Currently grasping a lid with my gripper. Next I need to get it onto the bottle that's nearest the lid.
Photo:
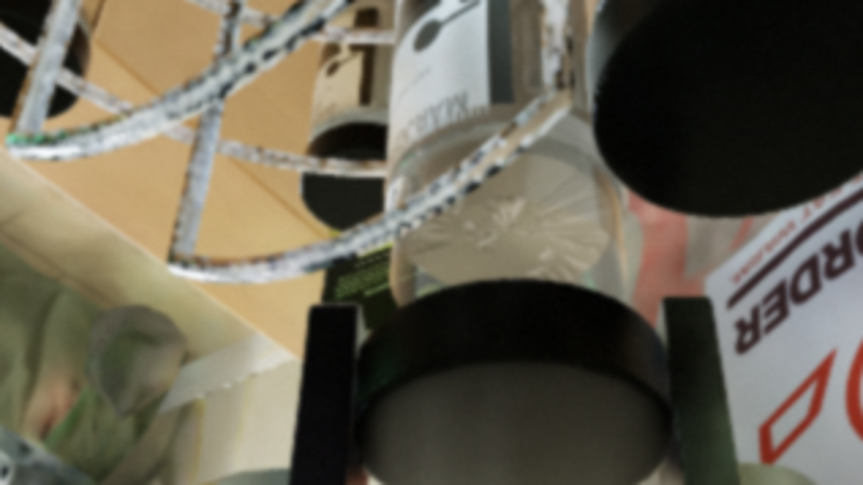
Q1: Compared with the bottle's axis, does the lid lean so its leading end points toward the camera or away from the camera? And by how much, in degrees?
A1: Away, 0.5°

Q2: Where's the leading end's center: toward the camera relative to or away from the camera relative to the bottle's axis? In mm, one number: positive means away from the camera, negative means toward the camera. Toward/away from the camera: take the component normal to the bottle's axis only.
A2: -10

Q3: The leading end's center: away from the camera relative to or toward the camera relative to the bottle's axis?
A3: Toward

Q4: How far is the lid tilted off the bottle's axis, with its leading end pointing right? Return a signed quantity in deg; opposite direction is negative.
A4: 0.2

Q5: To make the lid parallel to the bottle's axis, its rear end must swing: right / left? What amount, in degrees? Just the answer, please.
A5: Right, 0.2°
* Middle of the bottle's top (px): (506, 230)
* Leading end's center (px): (511, 375)
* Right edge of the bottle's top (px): (614, 226)
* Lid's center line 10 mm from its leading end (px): (513, 434)
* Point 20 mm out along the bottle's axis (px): (509, 322)
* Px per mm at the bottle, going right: 5.7

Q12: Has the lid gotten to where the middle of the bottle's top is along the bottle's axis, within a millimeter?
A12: No
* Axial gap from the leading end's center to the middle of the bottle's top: 37 mm
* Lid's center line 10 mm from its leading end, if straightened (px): (513, 434)
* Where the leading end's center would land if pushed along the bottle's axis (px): (506, 191)
